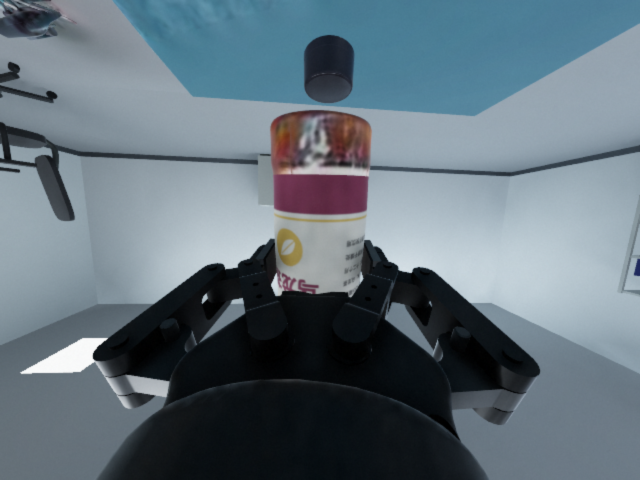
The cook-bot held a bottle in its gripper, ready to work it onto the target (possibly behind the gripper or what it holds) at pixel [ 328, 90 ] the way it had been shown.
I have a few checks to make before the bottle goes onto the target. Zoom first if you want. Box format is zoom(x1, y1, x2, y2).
zoom(160, 50, 460, 350)
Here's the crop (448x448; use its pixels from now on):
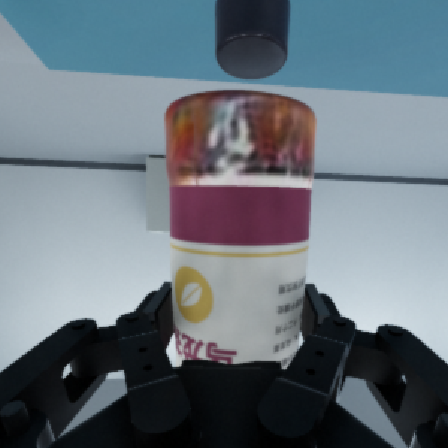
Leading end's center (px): [240, 110]
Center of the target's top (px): [251, 60]
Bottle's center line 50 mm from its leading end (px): [238, 230]
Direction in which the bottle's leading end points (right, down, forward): [0.02, -0.96, -0.29]
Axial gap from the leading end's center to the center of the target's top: 20.4 mm
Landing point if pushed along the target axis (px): [241, 58]

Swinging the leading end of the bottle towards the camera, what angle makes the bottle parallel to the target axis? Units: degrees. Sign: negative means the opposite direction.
-10

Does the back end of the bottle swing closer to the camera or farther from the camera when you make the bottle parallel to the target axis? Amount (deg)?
Closer, 10°

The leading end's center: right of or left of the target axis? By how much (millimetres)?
Left, 3.9 mm

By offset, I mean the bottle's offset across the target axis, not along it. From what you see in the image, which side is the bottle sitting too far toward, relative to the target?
The left

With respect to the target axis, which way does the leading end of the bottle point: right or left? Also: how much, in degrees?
Left, 1°

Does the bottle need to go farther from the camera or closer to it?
Farther from the camera, by 1.7 mm.

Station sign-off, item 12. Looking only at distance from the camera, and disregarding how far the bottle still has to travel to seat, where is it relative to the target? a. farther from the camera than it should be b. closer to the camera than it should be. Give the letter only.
b
